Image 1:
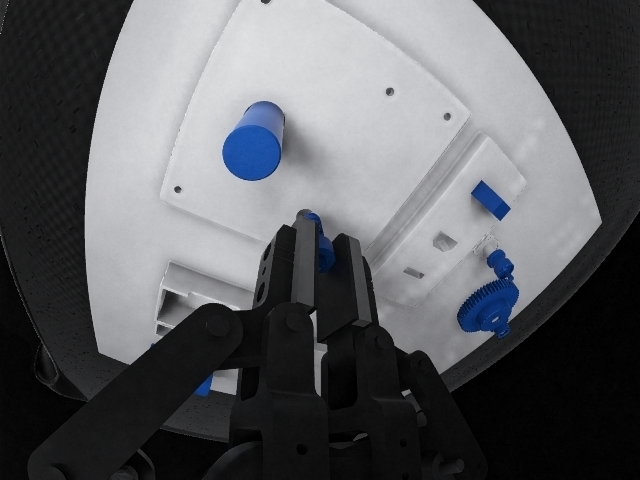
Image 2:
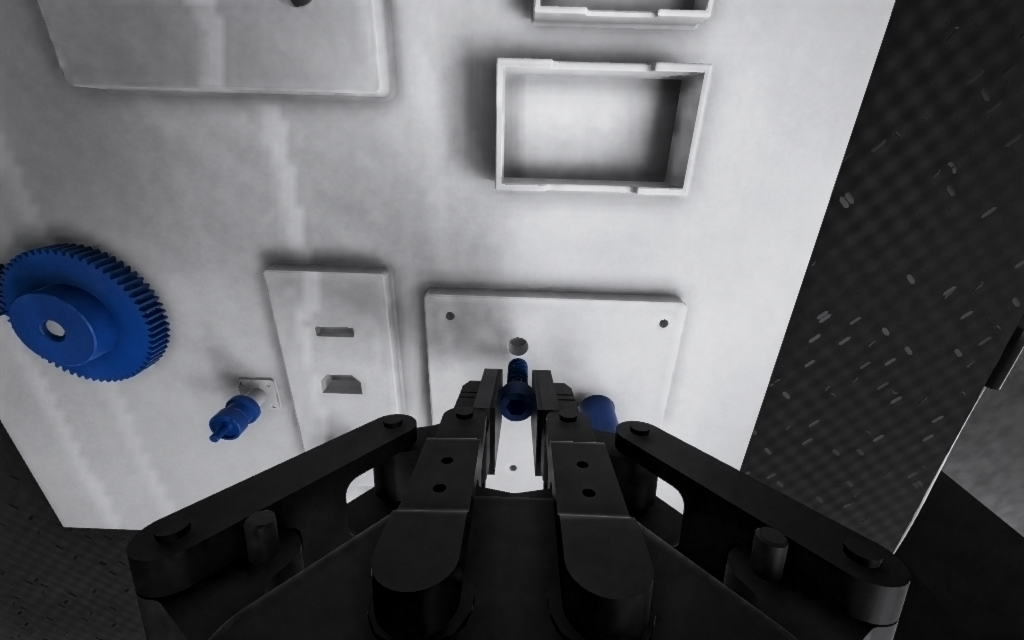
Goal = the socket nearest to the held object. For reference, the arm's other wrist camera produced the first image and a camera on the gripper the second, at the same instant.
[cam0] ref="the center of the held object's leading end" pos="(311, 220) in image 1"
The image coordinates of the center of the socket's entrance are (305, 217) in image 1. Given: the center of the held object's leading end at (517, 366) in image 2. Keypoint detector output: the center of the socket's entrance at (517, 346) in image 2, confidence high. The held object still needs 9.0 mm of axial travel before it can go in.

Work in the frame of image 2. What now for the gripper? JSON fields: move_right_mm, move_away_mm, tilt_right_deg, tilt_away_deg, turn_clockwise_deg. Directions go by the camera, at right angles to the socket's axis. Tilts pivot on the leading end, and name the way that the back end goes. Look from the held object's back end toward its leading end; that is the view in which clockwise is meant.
{"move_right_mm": -0.2, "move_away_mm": -4.4, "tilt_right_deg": 0, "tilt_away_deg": -1, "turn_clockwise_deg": 0}
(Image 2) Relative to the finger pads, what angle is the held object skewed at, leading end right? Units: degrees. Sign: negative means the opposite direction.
0
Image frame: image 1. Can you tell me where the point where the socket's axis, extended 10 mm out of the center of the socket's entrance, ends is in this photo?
(306, 229)
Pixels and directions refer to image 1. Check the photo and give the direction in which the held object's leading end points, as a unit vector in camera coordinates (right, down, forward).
[-0.12, -0.59, 0.80]
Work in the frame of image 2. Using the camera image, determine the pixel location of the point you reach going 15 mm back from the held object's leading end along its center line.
(517, 386)
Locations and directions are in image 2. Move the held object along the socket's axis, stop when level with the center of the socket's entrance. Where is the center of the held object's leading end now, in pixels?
(518, 355)
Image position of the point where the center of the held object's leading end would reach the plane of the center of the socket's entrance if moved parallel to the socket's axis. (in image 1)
(309, 210)
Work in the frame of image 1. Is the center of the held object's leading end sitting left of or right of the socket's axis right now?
Right
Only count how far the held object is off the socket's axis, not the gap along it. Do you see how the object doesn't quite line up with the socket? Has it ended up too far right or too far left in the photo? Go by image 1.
It's ended up too far right.
